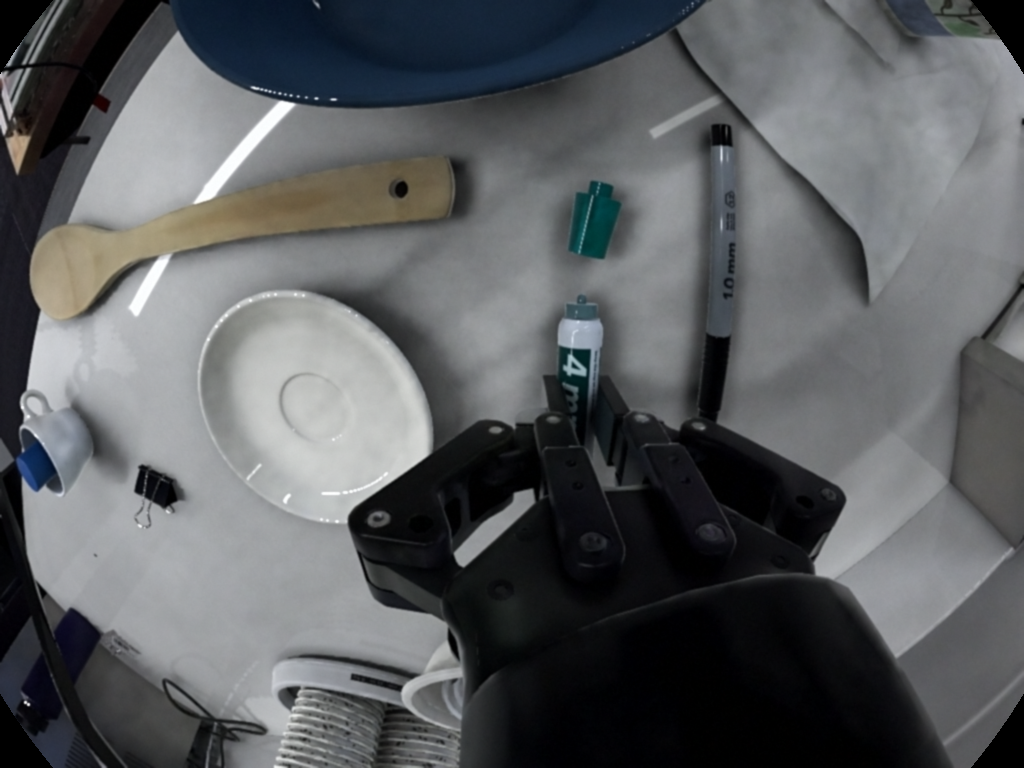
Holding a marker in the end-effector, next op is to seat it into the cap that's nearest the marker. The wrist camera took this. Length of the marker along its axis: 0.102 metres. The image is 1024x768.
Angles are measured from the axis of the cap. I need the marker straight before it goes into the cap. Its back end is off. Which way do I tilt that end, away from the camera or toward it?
Away from the camera.
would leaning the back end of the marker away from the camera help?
yes
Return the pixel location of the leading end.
[581, 294]
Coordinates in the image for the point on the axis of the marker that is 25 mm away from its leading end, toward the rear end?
[579, 357]
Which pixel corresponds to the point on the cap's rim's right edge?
[603, 258]
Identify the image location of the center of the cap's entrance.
[586, 254]
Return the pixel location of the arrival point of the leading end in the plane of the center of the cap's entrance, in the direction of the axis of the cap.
[591, 255]
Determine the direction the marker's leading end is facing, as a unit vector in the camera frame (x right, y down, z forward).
[0.01, -0.96, -0.28]
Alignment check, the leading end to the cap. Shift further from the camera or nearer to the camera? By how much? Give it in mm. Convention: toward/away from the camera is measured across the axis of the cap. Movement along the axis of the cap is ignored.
Unclear from this view: probably between 4.0 mm nearer and 15.0 mm further. A closer look or another angle would help.
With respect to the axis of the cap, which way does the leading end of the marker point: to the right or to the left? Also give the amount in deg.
12 deg left
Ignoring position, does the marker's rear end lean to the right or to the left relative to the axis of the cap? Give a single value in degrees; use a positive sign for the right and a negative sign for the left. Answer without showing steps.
+12
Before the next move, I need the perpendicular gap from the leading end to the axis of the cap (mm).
2.0
